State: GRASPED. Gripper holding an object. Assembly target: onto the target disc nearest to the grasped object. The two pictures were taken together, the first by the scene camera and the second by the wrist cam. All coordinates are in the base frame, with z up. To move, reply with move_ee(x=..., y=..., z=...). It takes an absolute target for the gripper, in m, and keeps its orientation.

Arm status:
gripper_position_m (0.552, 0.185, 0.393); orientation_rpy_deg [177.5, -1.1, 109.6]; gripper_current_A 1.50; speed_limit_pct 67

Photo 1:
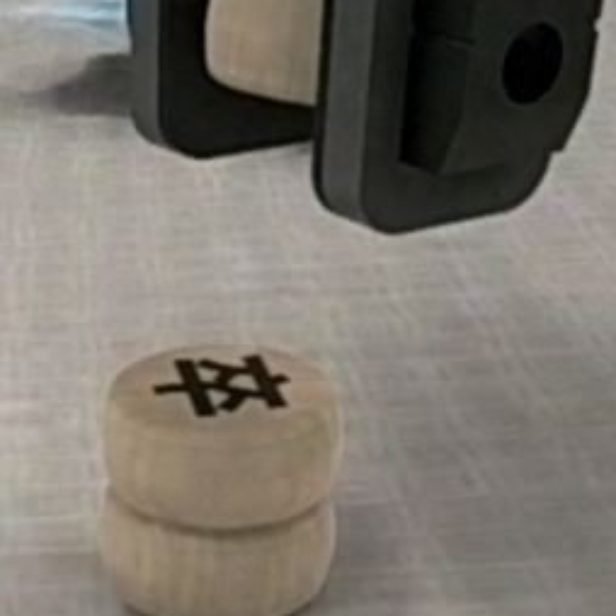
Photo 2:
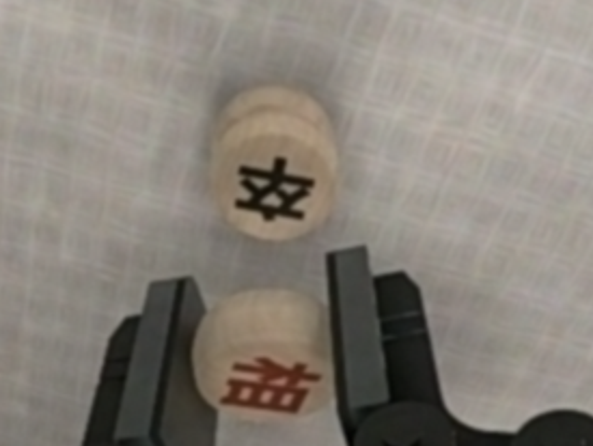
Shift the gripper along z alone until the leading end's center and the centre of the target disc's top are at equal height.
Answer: move_ee(x=0.552, y=0.185, z=0.365)
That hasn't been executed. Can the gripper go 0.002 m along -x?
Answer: move_ee(x=0.550, y=0.185, z=0.393)
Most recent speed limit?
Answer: 67%
